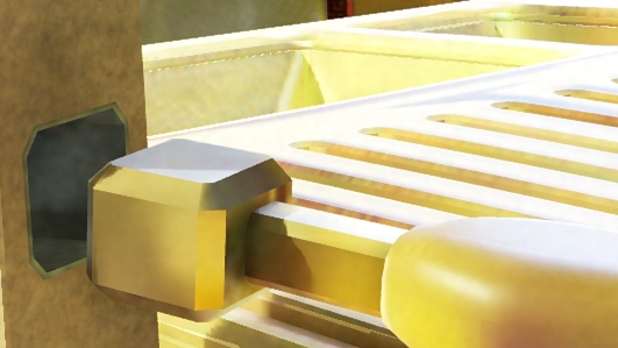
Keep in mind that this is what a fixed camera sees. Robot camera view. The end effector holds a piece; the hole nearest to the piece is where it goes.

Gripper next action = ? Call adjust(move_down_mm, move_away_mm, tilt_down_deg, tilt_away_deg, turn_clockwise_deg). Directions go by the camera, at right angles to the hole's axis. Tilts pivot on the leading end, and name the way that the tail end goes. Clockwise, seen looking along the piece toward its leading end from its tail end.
adjust(-3.1, -0.3, -6, -1, 1)
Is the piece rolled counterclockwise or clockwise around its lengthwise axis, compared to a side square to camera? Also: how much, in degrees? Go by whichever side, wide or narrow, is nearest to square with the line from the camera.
Counterclockwise, 19°
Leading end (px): [123, 212]
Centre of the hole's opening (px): [80, 189]
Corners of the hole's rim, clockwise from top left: [25, 134], [123, 104], [131, 239], [34, 278]
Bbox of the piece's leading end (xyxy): [80, 141, 164, 286]
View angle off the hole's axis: 57°
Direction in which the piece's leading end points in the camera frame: [-0.83, -0.12, 0.54]
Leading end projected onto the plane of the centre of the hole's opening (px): [79, 209]
